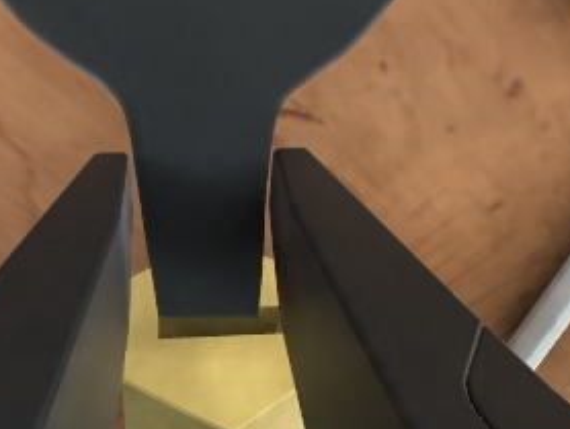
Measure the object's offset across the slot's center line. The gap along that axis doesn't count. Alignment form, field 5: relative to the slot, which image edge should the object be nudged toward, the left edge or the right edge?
Right edge
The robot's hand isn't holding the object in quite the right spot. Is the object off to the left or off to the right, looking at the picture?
It's off to the left.
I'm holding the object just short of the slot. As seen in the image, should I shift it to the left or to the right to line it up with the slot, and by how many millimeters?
To the right, 2.0 mm
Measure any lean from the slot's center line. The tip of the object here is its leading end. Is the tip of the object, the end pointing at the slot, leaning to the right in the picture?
Yes
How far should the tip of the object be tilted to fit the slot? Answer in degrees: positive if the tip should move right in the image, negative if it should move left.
-5.0°
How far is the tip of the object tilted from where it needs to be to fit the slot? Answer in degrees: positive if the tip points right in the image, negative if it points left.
+5.0°
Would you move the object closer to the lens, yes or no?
No
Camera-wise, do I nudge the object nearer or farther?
farther
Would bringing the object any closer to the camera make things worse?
Yes
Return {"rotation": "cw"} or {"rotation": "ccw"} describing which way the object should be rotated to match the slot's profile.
{"rotation": "ccw"}
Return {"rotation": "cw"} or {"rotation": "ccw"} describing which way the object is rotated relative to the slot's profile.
{"rotation": "cw"}
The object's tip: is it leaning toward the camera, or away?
toward
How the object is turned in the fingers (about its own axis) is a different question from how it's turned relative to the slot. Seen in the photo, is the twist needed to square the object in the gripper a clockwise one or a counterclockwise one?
It's a counterclockwise twist.
